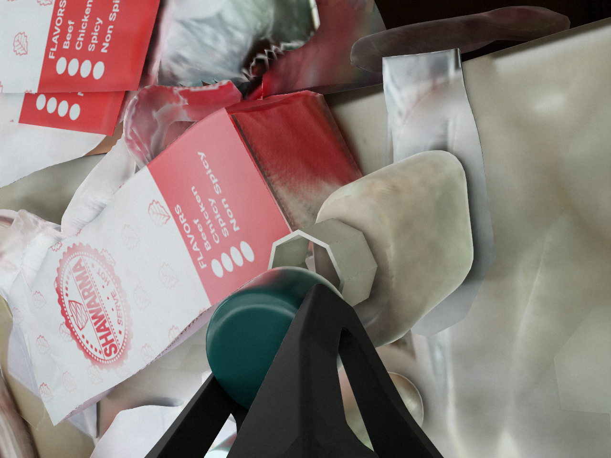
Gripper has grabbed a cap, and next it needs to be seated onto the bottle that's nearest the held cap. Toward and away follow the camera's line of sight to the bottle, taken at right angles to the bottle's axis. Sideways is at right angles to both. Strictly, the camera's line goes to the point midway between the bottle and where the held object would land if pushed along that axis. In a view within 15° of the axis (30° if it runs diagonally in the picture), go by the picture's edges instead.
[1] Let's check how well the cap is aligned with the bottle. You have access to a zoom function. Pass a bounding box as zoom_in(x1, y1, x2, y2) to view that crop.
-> zoom_in(140, 188, 410, 458)
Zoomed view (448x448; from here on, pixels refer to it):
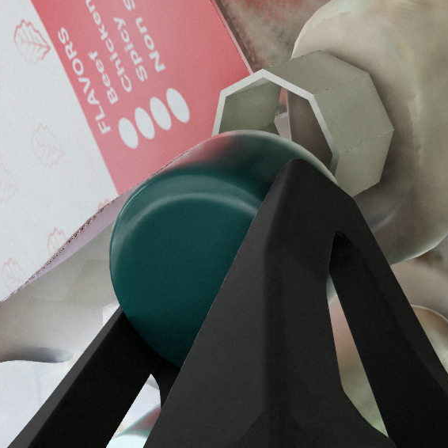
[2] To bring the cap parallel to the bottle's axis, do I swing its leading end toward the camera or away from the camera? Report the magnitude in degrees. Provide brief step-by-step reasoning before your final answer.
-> Leading end at [256, 227]
20 mm back along its center line: [210, 274]
If it were straight, that would be at [178, 268]
The difference has a component of 22.6 px toward the camera
At about 4.26 px/mm, that's 22.6 / 4.26 = 5.3 mm
Its rear end leans asin(5.3 / 20) = 15° that way, so its leading end points away from the camera
So: Toward, 15 degrees
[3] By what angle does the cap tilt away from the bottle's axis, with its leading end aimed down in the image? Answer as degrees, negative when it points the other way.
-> -9
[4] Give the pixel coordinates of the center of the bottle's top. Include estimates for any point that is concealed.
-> [271, 149]
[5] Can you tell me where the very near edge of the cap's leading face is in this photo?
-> [339, 185]
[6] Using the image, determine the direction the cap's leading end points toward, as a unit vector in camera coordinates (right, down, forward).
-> [0.34, -0.22, 0.91]
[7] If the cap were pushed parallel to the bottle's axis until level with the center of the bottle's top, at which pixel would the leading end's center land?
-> [294, 208]
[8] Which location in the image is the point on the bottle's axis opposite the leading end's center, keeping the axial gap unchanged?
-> [232, 166]
